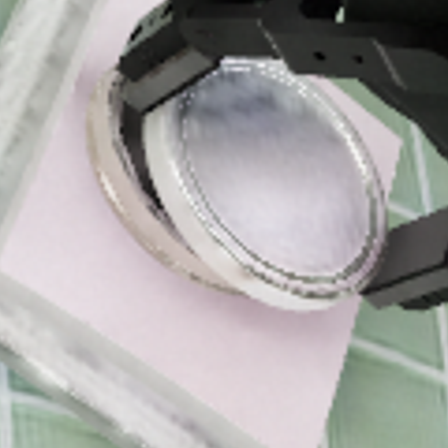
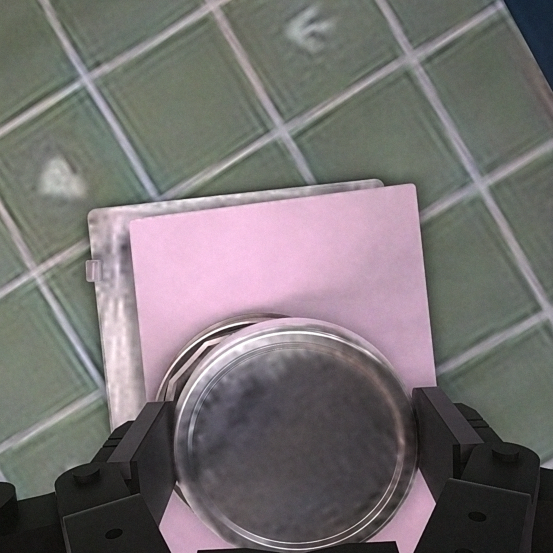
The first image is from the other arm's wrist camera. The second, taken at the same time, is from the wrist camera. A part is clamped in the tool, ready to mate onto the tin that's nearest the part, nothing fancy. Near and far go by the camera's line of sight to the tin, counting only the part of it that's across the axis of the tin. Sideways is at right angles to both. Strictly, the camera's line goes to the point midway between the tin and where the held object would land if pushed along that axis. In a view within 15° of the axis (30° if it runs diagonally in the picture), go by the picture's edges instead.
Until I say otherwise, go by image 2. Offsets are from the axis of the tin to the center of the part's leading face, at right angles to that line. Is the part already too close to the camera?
Yes

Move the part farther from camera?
Yes

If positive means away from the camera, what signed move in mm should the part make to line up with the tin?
+1.3 mm

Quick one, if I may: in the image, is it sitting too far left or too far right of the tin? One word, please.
right

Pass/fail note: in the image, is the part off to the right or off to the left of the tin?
Off to the right

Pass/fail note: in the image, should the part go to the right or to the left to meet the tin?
To the left

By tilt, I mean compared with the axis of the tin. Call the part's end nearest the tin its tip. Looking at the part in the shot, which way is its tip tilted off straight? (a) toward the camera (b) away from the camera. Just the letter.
a

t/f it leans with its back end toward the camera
false
